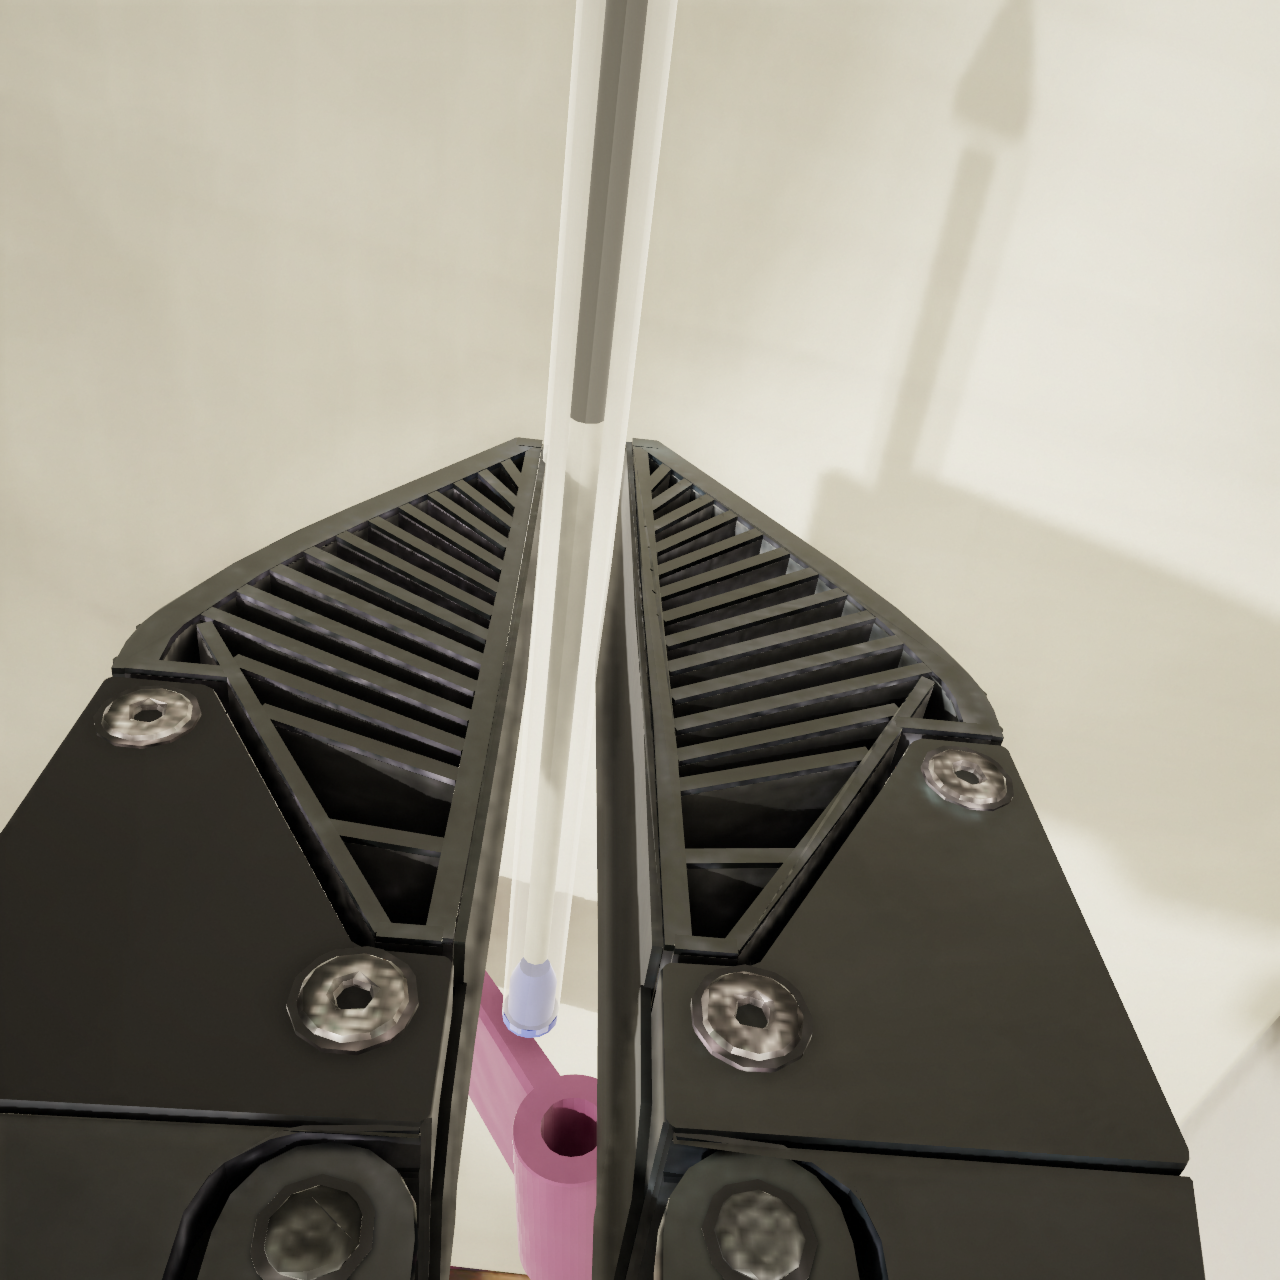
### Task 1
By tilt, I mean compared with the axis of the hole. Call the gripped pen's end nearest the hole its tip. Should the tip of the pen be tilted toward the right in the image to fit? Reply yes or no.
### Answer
yes

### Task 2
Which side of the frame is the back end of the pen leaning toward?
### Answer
Right

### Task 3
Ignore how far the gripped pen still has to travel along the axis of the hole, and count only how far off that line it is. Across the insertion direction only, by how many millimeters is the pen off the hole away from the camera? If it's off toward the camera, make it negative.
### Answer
+7 mm

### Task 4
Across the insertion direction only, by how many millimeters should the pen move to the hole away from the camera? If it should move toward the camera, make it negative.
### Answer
-7 mm

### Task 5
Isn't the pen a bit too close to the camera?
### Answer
No

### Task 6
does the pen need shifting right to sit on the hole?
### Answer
yes

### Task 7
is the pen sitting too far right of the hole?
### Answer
no

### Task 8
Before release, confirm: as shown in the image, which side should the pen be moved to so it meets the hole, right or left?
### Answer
Right
